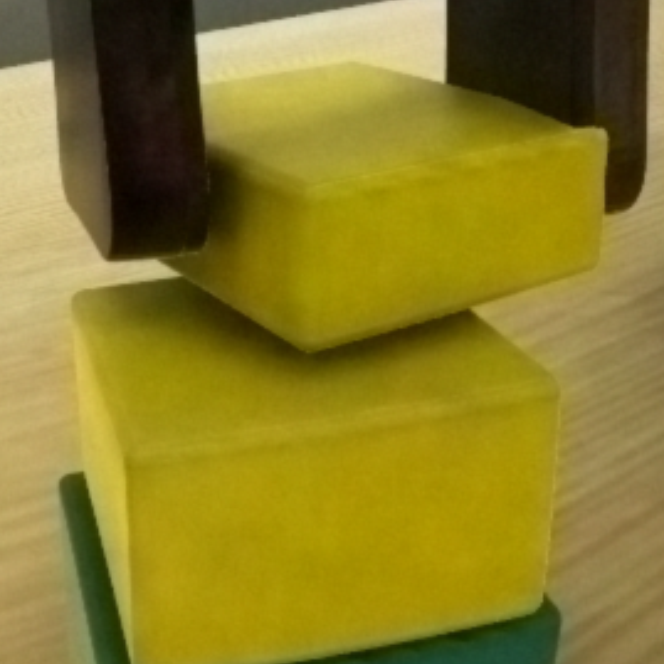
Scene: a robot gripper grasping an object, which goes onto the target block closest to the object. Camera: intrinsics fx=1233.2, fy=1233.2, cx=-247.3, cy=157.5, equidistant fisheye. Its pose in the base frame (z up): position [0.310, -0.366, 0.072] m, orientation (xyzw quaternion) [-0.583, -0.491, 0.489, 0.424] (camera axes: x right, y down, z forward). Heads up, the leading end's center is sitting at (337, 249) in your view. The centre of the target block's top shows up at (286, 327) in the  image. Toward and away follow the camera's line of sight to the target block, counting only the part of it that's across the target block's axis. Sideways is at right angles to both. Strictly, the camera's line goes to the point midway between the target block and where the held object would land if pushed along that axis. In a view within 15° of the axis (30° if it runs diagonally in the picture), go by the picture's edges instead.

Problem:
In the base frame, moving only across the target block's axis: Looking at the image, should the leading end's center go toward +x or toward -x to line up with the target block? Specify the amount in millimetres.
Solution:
+x, 8.6 mm
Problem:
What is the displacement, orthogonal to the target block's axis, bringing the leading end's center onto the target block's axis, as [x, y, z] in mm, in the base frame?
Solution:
[8.6, -8.8, 0.0]
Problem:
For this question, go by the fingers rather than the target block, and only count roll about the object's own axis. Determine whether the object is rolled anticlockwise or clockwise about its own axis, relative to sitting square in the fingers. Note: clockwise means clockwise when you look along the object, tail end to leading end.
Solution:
anticlockwise
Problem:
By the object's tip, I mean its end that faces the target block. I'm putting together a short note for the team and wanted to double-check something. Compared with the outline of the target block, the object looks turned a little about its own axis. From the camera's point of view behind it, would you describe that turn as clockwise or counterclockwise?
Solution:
Counterclockwise
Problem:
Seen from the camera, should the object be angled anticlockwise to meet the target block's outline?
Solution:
No
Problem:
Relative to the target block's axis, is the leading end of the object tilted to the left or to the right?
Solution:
left
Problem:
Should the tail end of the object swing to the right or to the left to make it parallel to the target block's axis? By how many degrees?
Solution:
left, 3°
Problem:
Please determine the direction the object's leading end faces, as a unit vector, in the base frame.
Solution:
[-0.07, -0.03, -1.00]
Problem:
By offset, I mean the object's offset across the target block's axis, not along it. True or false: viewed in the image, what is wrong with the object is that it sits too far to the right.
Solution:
True
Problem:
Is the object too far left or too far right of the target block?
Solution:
right
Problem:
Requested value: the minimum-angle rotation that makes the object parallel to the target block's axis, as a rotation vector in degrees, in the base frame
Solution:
[2, -4, 0]
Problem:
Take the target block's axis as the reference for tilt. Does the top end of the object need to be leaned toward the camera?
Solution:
No
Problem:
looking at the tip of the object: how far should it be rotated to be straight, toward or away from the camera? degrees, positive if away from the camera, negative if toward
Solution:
-3°
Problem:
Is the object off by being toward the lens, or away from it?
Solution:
Away from the lens, 11.7 mm.
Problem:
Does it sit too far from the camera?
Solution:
Yes.
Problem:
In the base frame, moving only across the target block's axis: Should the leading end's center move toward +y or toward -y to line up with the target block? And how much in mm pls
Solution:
-y, 8.8 mm
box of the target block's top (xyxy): [66, 241, 571, 452]
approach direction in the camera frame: [0.15, 0.97, 0.16]
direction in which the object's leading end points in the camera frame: [0.12, 0.97, 0.23]
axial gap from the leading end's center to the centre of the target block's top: 1.9 mm
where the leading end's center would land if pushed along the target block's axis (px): (338, 273)
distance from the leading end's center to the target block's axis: 12.4 mm
